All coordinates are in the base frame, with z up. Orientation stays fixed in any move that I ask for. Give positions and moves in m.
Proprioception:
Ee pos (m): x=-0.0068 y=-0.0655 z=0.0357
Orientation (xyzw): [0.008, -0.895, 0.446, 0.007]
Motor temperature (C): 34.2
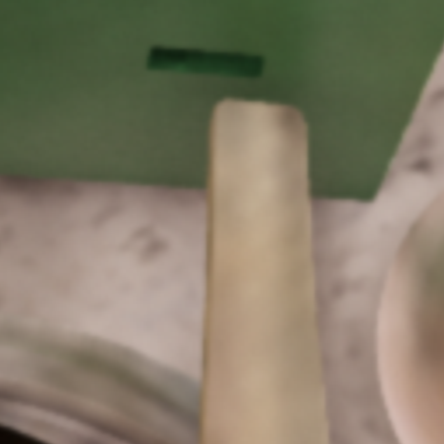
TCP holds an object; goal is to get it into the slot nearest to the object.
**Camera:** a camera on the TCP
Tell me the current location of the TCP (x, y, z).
x=-0.0068 y=-0.0655 z=0.0357
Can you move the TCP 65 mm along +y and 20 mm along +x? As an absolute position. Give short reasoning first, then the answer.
Now at x=-0.0068 y=-0.0655 z=0.0357
Move by x=0.0200 y=0.0650 z=0.0000
x: -0.0068 + 0.0200 = 0.0132
y: -0.0655 + 0.0650 = -0.0005
z: 0.0357 + 0.0000 = 0.0357
Final answer: x=0.0132 y=-0.0005 z=0.0357
